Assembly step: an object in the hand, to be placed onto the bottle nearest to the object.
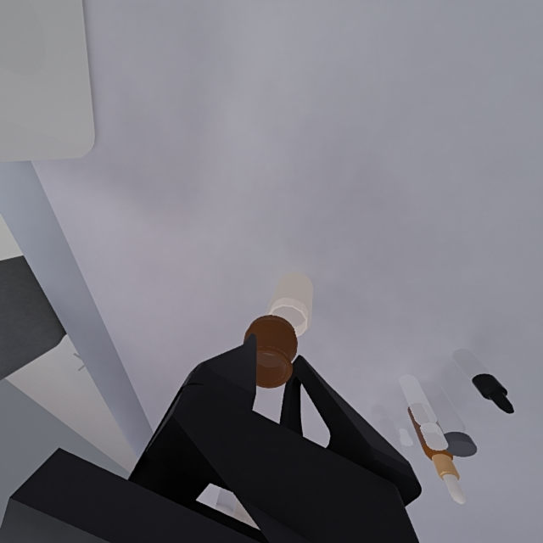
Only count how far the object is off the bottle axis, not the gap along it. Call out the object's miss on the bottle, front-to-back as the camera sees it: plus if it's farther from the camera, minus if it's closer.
+3.7 mm

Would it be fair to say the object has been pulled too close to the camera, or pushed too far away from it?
pushed

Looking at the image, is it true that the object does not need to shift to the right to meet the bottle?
No

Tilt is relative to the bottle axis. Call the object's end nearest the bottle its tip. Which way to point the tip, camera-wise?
Toward the camera.

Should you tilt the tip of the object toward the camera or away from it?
toward

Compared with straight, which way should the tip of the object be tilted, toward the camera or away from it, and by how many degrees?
Toward the camera, 5°

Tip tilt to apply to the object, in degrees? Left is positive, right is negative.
-6°

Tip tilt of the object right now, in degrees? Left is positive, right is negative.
+6°
